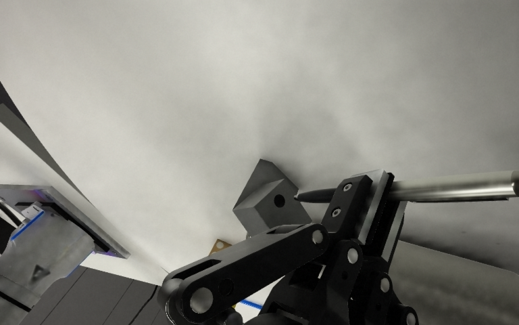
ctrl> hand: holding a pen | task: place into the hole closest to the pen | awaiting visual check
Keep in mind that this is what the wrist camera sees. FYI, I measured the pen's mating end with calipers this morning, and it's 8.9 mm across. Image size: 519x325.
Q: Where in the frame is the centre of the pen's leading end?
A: (295, 197)
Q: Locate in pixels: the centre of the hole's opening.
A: (279, 200)
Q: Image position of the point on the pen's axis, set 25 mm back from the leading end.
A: (317, 196)
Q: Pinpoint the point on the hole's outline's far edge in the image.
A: (284, 200)
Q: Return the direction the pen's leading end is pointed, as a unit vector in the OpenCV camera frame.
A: [-0.46, 0.14, 0.87]
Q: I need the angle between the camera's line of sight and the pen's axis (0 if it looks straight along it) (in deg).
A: 35
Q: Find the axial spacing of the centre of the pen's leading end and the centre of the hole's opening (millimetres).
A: 22.8
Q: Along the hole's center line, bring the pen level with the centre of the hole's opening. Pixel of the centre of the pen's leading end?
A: (277, 201)
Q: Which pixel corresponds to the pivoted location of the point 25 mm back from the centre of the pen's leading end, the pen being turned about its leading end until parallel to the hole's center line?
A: (319, 193)
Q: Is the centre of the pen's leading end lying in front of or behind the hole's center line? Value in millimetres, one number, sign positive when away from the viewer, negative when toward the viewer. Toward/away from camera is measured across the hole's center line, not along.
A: -1.7
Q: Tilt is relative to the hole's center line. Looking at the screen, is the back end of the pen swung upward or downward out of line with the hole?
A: downward
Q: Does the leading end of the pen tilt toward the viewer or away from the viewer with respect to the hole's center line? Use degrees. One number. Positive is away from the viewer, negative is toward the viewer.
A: 3
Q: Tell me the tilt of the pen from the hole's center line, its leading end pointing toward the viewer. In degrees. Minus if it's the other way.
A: -3
